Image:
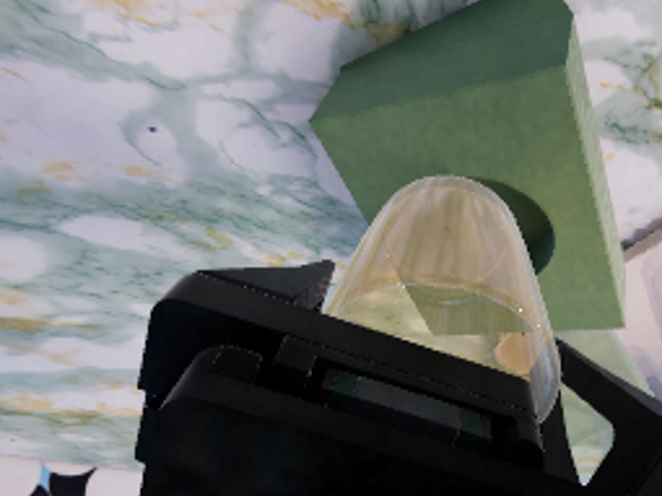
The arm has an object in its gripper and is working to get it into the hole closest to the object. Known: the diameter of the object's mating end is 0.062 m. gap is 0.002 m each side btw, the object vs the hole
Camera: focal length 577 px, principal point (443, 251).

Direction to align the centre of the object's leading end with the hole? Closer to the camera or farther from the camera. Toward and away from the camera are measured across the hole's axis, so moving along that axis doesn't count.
Farther

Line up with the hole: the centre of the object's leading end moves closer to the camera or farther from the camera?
Farther

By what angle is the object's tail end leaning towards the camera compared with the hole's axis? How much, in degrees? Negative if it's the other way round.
+14

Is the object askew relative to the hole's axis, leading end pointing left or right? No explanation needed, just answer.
Left

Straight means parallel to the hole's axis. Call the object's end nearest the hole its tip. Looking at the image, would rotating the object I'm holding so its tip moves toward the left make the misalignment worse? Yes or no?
Yes

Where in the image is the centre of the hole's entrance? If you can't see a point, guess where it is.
(476, 237)

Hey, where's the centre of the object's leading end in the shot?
(447, 235)

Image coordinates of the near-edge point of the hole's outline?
(493, 180)

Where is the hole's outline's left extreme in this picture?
(402, 217)

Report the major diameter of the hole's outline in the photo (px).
155 px

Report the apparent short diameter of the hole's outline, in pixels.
108 px

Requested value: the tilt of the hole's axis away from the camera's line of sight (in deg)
46°

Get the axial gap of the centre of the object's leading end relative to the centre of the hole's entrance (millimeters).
13 mm

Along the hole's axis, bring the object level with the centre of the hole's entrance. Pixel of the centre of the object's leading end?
(453, 213)
